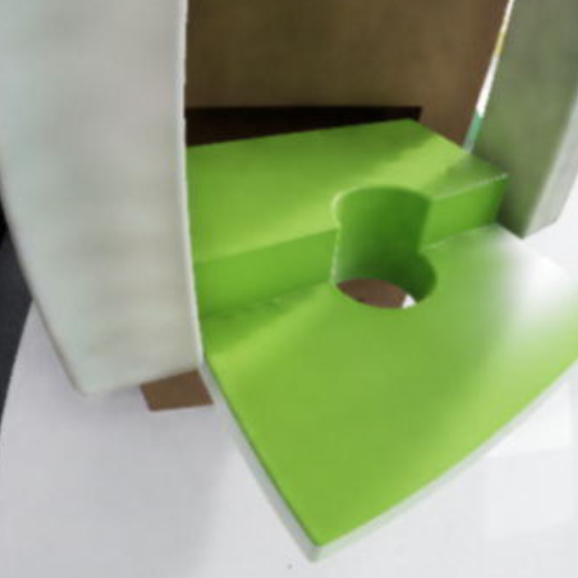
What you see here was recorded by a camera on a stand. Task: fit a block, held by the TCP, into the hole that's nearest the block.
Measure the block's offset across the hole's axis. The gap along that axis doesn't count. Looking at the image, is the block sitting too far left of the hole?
Yes

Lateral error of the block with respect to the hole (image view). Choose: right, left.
Left

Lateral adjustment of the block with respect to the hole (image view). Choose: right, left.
Right

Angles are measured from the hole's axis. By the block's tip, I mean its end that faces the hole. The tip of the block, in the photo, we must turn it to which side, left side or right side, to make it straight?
right

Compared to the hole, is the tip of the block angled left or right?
Left.

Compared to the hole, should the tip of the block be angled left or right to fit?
Right.
